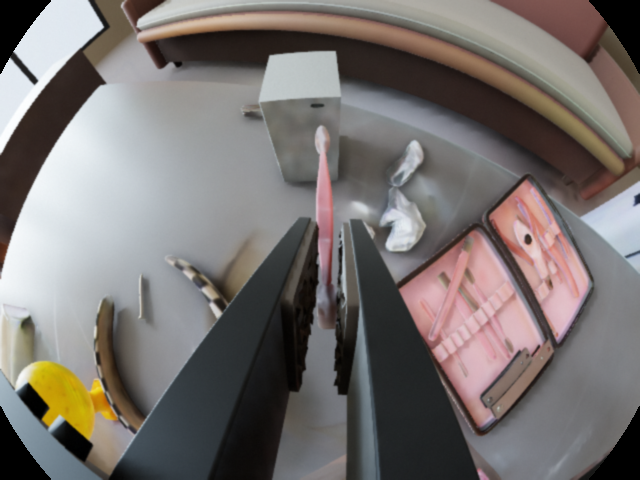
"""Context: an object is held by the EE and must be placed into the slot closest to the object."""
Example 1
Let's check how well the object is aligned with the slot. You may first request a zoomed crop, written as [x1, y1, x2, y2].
[270, 60, 400, 190]
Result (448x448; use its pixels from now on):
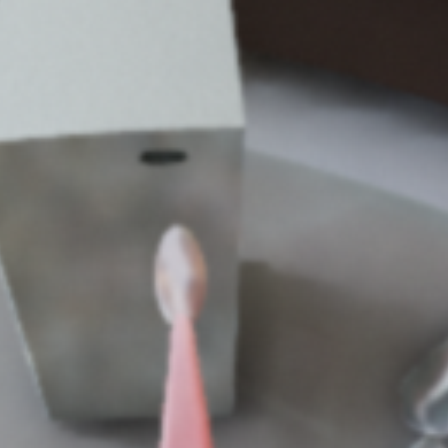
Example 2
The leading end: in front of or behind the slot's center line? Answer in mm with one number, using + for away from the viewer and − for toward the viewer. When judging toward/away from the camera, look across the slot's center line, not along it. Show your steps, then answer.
Leading end at (177, 230), slot at (163, 157)
Gap along the axis ≈ 23.2 mm
Pushed straight in, it lands at (175, 125)
Its miss has a component of 32.2 px toward the viewer
Scale that way ≈ 4.67 px/mm
Offset = 32.2 / 4.67 = 6.9 mm
Final answer: -6.9
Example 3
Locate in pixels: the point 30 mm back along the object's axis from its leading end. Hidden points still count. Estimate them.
(186, 413)
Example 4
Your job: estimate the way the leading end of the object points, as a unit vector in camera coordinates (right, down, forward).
[-0.03, -0.95, 0.31]
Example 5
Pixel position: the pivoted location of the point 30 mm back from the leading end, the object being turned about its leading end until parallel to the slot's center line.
(181, 414)
